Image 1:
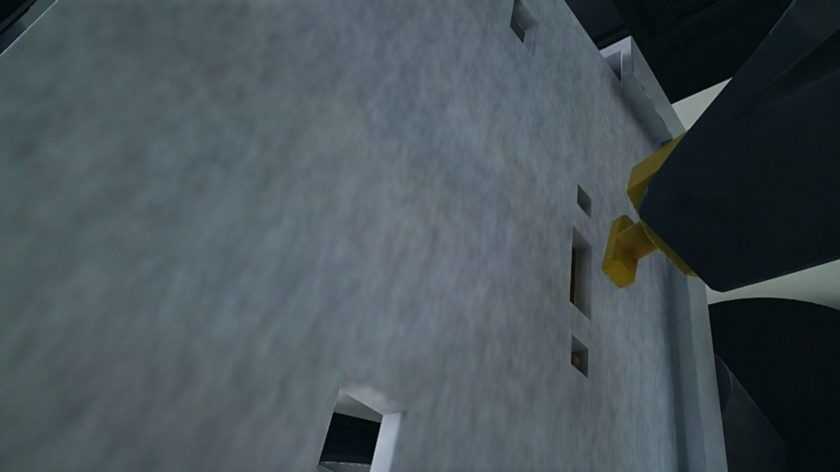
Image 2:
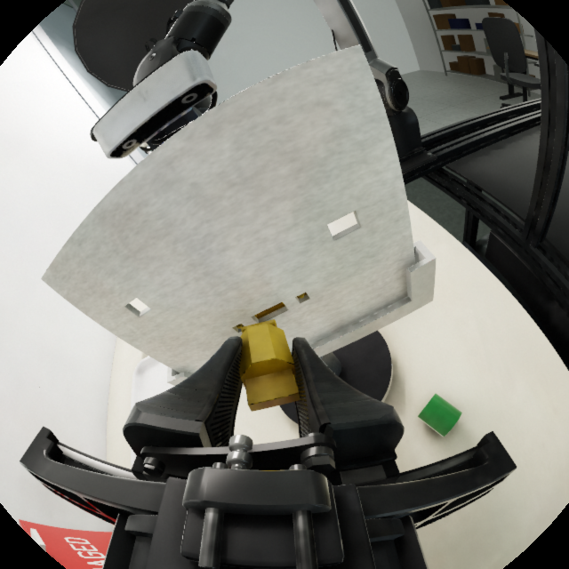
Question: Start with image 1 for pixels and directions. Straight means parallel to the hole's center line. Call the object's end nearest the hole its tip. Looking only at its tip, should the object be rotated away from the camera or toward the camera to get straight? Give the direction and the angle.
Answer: Toward the camera, 4.6°
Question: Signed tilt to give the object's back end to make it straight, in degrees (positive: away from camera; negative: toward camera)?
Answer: +4.6°
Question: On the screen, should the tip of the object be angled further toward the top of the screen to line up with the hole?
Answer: Yes
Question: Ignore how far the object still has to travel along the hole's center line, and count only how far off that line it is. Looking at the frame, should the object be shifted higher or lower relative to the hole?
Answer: Lower
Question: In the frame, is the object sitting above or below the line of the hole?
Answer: Above
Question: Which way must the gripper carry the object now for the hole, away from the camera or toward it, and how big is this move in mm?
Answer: Away from the camera, 9.5 mm.
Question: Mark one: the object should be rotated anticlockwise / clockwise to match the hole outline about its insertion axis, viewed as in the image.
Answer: anticlockwise
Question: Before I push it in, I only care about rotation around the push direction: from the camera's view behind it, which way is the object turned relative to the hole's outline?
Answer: Clockwise
